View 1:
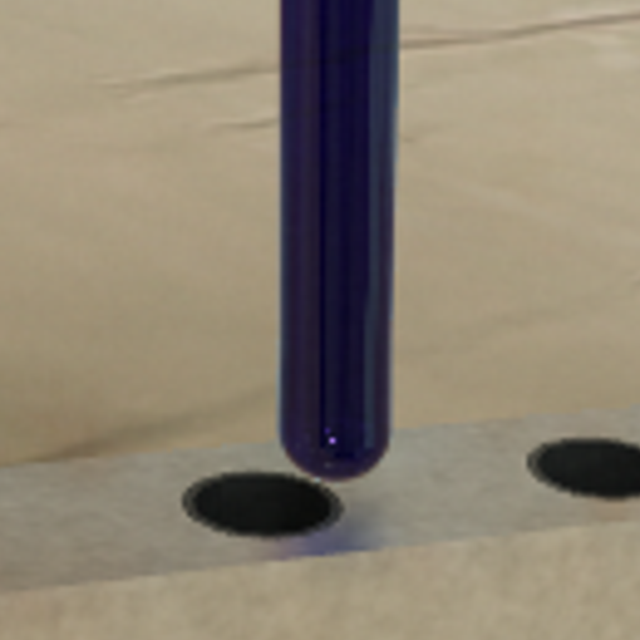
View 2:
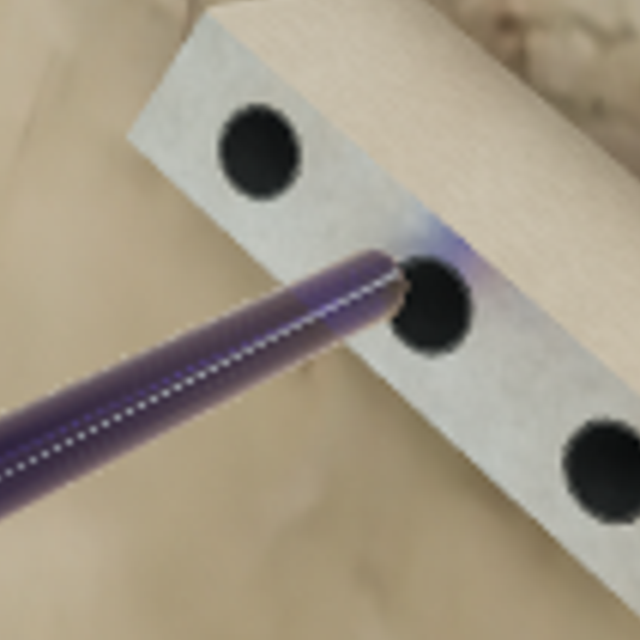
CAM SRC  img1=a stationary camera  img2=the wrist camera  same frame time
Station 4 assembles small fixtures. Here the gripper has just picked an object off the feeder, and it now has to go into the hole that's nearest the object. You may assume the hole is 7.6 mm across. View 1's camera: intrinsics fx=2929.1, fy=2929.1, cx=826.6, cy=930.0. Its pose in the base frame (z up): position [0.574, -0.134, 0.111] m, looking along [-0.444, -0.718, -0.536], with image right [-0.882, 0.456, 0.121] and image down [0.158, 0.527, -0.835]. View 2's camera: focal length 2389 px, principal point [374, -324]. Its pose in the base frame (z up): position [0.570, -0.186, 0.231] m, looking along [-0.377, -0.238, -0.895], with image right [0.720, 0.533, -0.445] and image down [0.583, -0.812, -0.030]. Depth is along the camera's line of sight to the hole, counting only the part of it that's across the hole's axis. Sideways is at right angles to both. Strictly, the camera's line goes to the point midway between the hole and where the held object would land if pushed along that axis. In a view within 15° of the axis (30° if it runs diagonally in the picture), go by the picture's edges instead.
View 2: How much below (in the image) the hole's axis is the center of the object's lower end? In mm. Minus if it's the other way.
-3.6

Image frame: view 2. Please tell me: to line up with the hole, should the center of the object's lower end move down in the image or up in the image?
Down

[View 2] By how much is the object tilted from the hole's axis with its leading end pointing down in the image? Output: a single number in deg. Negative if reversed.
-1.0

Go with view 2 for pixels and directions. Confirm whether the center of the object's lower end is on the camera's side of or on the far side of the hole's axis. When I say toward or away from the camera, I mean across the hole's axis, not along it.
Far side

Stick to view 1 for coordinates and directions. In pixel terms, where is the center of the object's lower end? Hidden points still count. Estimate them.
[334, 477]

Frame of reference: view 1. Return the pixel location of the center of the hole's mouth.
[262, 504]

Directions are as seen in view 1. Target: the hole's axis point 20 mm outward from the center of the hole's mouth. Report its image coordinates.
[269, 153]

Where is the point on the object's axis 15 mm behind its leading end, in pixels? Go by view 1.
[337, 220]

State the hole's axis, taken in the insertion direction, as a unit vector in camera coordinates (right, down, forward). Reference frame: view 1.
[-0.12, 0.84, 0.54]

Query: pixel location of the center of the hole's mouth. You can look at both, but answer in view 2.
[428, 305]

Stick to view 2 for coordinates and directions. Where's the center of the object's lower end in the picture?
[384, 279]

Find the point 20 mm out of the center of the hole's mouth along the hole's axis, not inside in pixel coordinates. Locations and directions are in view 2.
[322, 357]

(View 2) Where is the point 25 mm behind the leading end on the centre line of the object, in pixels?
[249, 345]

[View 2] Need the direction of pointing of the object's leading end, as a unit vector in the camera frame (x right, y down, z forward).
[0.43, 0.02, 0.90]

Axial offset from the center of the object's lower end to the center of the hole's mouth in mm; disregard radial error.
0.9 mm

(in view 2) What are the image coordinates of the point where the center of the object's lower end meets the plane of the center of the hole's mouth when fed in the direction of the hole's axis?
[389, 277]

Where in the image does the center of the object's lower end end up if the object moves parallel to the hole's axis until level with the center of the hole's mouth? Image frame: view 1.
[333, 492]
